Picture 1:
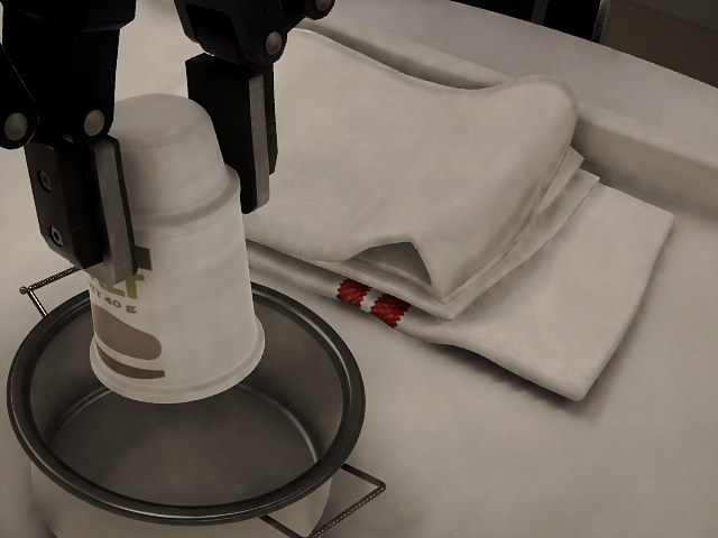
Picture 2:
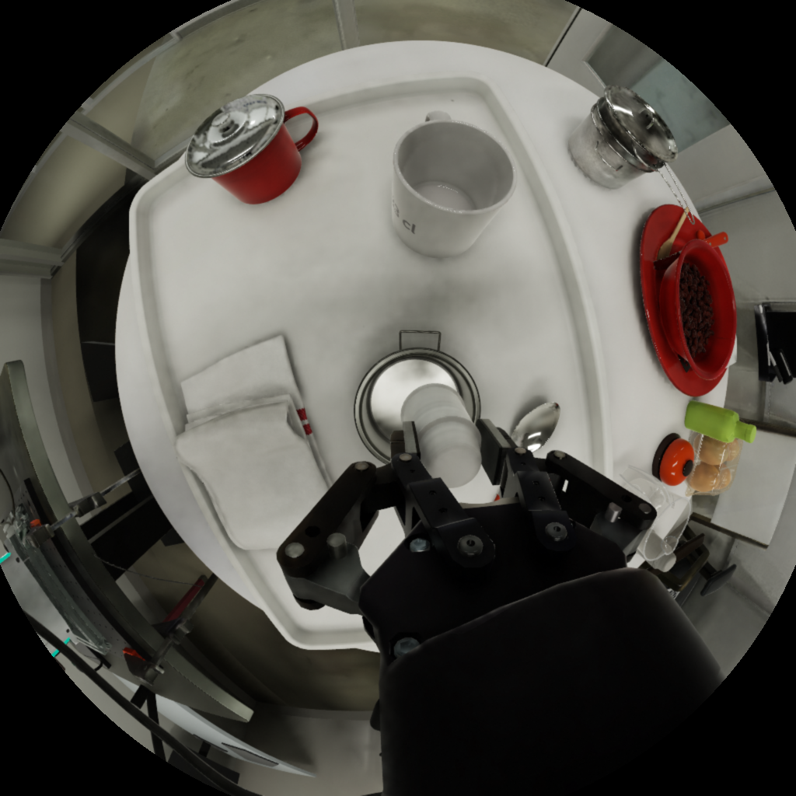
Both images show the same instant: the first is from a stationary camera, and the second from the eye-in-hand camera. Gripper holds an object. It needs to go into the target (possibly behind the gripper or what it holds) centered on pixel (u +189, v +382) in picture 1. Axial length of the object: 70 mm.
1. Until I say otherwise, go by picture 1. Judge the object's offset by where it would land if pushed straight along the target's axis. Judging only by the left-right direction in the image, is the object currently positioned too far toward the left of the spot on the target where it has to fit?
Yes
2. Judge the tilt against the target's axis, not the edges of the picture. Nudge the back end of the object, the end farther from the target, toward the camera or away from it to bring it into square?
Toward the camera
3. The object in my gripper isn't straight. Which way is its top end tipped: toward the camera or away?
Away from the camera.
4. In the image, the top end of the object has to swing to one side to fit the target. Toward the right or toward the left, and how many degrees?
Toward the right, 8.8°
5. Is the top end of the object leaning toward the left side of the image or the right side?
Left side
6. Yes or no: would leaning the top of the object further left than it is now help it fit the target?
no
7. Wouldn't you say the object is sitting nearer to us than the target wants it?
Yes
